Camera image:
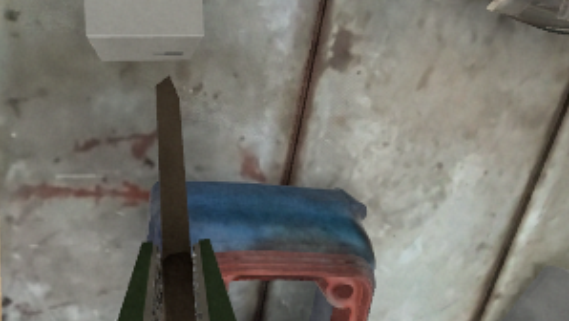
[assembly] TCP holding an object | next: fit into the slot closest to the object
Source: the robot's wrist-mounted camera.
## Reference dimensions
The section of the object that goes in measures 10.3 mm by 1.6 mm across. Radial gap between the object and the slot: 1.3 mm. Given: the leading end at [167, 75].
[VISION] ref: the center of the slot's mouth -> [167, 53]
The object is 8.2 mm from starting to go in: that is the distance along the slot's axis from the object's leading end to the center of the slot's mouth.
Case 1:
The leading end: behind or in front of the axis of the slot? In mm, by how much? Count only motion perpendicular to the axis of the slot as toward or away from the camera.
Hard to tell from this view: probably between 2.0 mm behind and 14.0 mm behind. A closer look or another angle would help.
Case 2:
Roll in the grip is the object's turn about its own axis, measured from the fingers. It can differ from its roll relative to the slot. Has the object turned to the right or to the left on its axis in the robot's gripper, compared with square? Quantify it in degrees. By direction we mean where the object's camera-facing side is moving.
Can't tell exactly from this view: probably between 7 deg left and 31 deg right. A closer look or another angle would help.
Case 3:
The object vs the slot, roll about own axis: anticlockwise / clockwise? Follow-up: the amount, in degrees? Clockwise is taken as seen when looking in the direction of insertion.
Unclear from this view: somewhere between 26 deg clockwise and 11 deg anticlockwise. A closer look or another angle would help.
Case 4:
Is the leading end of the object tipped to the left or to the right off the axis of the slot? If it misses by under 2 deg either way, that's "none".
none
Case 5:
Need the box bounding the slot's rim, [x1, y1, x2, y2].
[151, 52, 183, 55]
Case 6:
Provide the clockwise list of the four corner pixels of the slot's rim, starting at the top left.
[152, 52], [183, 52], [182, 55], [151, 55]
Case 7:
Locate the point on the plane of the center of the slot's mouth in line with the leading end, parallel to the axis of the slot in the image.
[166, 56]
